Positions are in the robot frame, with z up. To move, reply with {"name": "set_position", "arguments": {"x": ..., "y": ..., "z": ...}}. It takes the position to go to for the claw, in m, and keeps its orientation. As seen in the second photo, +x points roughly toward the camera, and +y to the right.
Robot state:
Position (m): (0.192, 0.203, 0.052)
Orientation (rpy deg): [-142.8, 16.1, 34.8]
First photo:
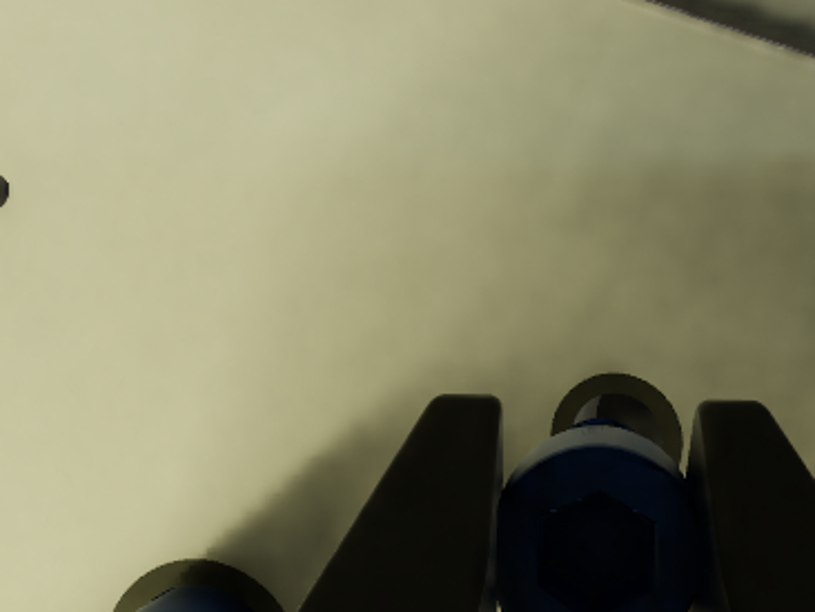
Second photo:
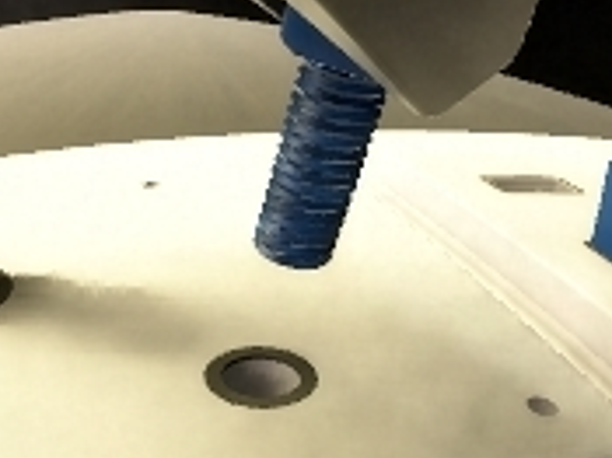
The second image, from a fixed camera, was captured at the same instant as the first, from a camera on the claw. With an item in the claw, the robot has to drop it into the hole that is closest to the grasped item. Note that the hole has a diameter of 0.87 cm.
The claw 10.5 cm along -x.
{"name": "set_position", "arguments": {"x": 0.087, "y": 0.203, "z": 0.052}}
